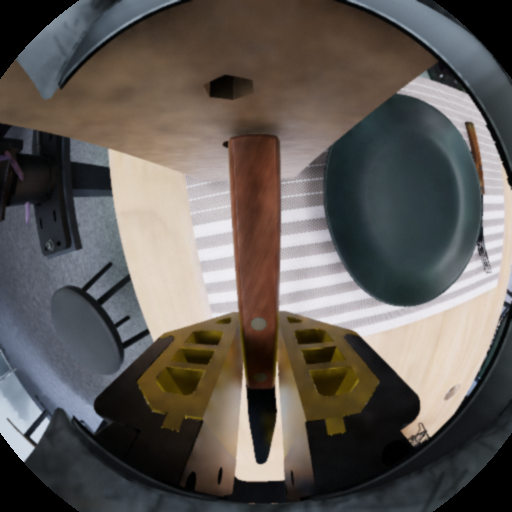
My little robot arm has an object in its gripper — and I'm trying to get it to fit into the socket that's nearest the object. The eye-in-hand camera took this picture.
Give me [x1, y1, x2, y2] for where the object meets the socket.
[150, 60, 390, 300]
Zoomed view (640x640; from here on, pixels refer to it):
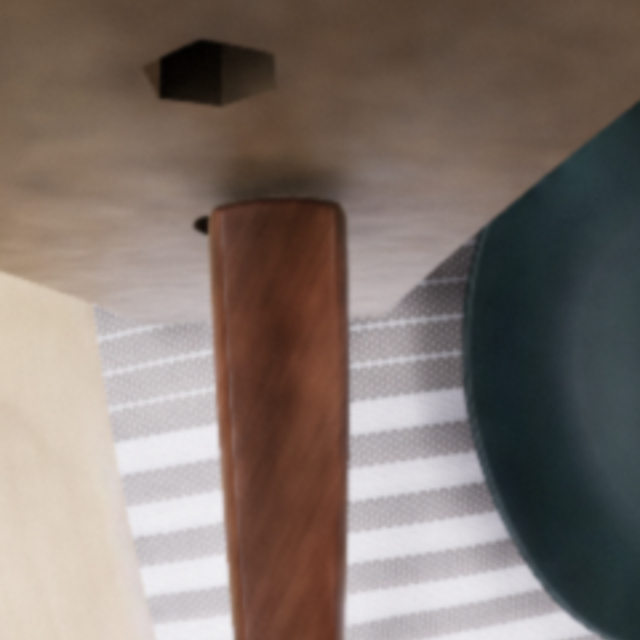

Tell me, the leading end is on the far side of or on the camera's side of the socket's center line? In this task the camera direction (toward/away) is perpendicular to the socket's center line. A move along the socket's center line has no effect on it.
camera's side

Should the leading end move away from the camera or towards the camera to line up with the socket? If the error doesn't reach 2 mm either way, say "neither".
away

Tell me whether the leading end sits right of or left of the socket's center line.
right

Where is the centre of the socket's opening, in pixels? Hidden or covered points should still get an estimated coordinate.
(255, 223)

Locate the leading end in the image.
(276, 199)

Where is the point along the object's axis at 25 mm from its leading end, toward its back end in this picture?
(282, 401)

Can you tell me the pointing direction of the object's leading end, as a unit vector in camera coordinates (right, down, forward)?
[-0.03, -0.97, -0.23]

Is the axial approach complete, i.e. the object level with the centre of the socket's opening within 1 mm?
yes

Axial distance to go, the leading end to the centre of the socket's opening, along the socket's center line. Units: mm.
1 mm

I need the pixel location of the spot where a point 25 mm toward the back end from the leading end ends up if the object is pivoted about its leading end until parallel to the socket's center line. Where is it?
(282, 401)

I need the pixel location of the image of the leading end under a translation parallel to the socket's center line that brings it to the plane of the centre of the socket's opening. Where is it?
(276, 195)

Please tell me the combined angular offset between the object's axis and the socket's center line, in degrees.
0.1
